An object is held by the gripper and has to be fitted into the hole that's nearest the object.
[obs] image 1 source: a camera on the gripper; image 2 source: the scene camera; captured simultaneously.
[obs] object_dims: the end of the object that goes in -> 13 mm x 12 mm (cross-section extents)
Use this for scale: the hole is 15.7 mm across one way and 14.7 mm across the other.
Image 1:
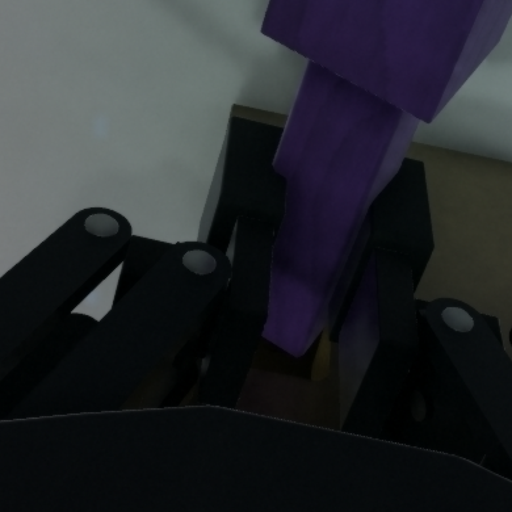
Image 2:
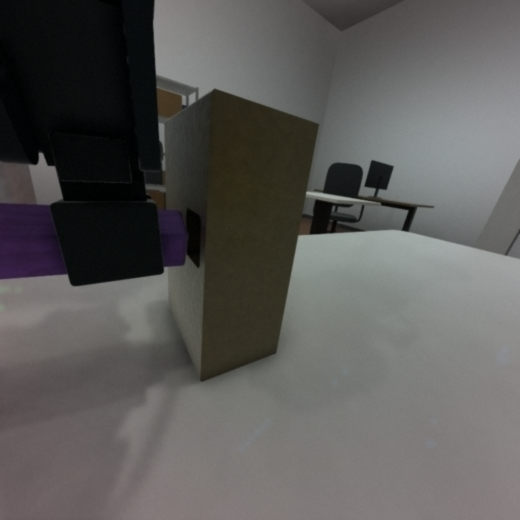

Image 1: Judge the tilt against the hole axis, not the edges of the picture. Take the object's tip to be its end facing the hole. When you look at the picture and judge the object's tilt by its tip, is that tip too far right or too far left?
The tip is too far left.

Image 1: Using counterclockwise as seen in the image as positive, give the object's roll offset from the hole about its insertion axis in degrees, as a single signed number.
-24

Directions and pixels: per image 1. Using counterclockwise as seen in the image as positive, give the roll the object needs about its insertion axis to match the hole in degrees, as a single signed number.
24
